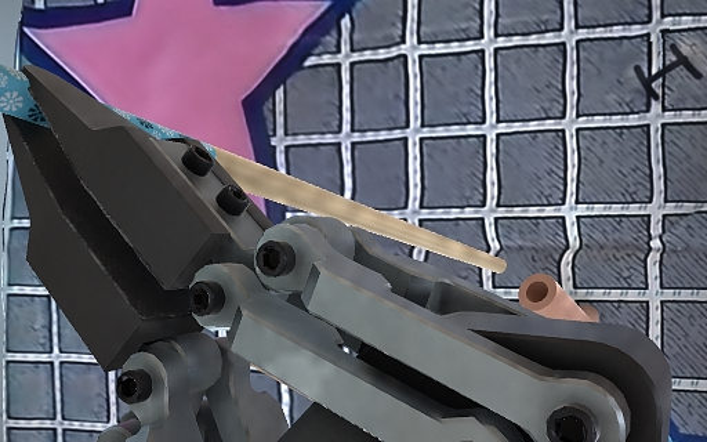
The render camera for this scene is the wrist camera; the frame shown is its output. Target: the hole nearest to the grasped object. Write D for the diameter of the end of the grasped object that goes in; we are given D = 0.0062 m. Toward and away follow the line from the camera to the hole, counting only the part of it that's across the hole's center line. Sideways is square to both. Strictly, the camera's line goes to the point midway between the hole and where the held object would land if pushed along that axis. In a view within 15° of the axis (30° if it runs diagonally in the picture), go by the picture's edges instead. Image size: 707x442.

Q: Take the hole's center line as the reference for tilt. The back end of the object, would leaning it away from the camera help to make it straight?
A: Yes
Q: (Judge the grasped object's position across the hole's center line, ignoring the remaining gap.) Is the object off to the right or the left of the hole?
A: It's off to the left.
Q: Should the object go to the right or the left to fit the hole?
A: It should go to the right.
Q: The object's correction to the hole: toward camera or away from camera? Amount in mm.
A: Toward camera, 7.8 mm.
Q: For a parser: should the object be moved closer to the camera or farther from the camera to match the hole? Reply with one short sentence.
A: It should be moved closer to the camera.
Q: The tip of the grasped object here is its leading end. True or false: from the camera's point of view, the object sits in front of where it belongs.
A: False
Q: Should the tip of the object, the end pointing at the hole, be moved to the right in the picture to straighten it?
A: No
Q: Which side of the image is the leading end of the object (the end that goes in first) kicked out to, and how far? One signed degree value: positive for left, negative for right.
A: -12°
